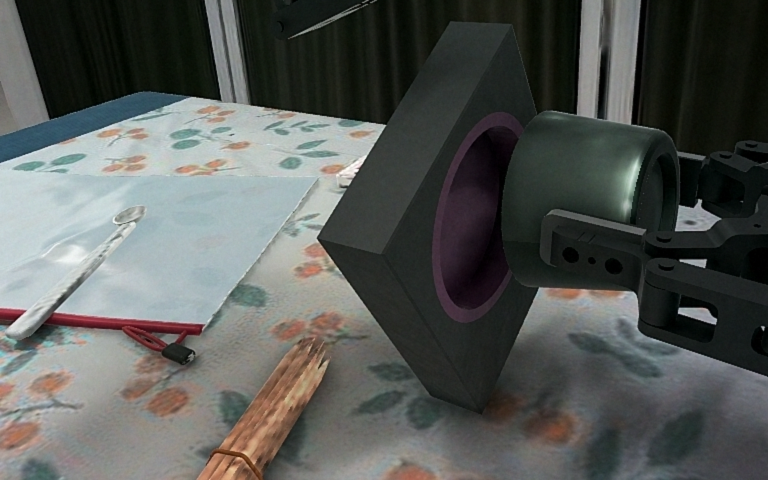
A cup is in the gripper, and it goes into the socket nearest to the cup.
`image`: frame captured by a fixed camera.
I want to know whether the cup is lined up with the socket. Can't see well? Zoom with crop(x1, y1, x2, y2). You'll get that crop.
crop(300, 0, 720, 420)
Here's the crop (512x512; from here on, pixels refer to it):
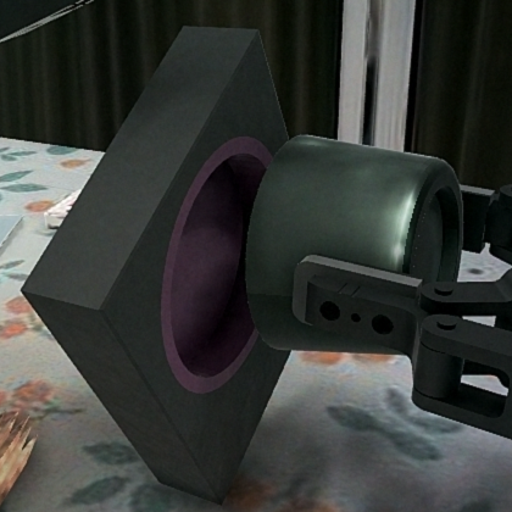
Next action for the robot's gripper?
Swing the cup's back end 4° toward the bottom of the picture and 3° away from the viewer, pivoting on its leading end. Move the cup 1.3 cm toward the bottom of the picture and 2.2 cm toward the viewer. Then slide it straight in.
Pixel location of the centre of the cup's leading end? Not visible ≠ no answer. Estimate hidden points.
(295, 243)
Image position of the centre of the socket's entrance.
(229, 267)
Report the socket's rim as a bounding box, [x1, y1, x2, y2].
[170, 153, 277, 377]
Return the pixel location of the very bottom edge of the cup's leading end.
(280, 349)
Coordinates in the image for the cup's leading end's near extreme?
(247, 232)
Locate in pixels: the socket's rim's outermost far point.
(272, 273)
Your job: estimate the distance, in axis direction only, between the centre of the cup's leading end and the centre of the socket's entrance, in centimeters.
1.4
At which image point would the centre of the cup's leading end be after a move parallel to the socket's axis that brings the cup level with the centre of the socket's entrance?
(261, 237)
